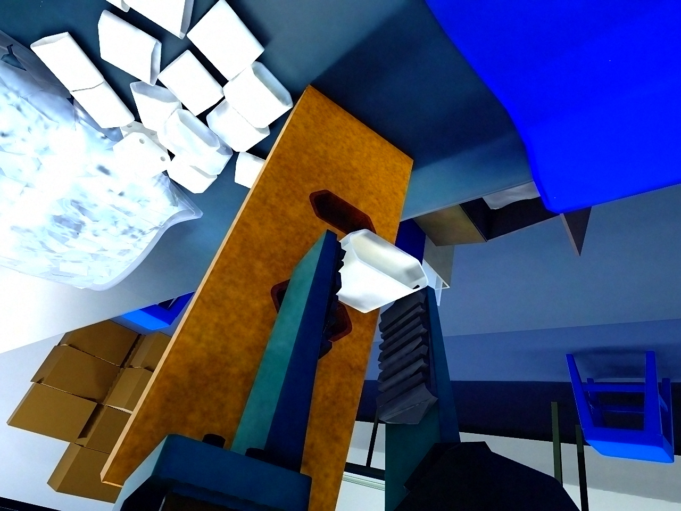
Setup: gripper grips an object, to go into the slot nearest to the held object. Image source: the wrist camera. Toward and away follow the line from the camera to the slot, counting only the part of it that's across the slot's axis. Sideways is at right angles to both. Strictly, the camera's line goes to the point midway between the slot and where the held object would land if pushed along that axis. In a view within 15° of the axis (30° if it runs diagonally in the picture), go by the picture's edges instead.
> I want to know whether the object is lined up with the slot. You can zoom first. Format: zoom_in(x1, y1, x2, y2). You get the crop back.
zoom_in(240, 220, 460, 440)
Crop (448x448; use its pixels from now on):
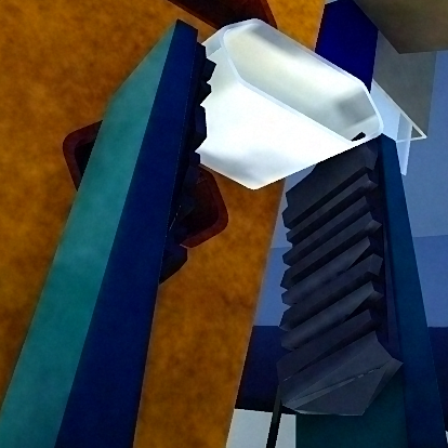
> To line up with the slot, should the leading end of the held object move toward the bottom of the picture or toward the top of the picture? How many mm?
2 mm down
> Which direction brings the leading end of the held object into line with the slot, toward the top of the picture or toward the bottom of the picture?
down
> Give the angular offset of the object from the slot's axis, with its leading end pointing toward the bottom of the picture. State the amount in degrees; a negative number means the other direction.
1
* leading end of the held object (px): (211, 136)
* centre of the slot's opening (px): (149, 183)
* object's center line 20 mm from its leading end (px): (267, 104)
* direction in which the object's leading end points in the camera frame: [-0.50, 0.36, 0.78]
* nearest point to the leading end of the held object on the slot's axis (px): (216, 148)
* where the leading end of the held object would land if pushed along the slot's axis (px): (145, 173)
